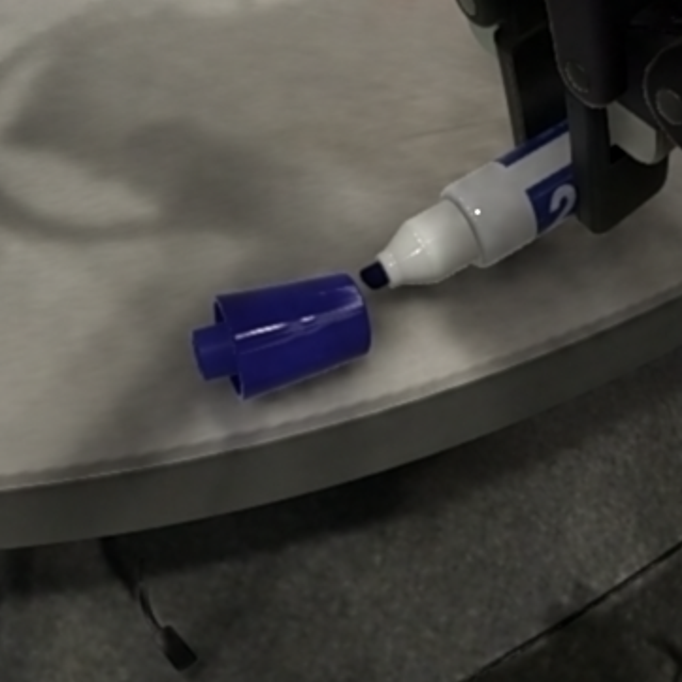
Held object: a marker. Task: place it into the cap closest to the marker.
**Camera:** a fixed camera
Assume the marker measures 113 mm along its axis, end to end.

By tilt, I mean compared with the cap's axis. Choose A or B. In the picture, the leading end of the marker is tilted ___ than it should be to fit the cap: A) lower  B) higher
A

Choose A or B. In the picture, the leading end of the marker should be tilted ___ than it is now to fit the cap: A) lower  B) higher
B

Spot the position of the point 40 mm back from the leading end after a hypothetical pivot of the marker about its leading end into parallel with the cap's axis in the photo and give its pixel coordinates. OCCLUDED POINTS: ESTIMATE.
(529, 229)

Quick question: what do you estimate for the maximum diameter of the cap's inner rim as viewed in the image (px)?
75 px

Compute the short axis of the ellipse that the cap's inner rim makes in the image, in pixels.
25 px

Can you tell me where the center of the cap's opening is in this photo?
(352, 313)

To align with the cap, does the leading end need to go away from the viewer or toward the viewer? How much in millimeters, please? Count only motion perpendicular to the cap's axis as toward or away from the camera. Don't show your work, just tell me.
Toward, 4.0 mm

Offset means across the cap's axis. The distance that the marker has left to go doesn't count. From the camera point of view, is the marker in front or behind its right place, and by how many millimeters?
Behind, 4.0 mm

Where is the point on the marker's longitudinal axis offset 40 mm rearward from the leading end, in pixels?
(536, 184)

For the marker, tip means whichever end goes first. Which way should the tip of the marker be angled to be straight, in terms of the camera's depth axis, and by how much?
Toward the camera, 14°

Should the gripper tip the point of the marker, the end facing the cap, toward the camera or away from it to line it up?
Toward the camera

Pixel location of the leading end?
(361, 281)

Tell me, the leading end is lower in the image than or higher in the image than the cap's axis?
Higher

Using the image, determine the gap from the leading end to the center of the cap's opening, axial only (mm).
4.6 mm

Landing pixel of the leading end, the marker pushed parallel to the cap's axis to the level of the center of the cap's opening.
(338, 287)
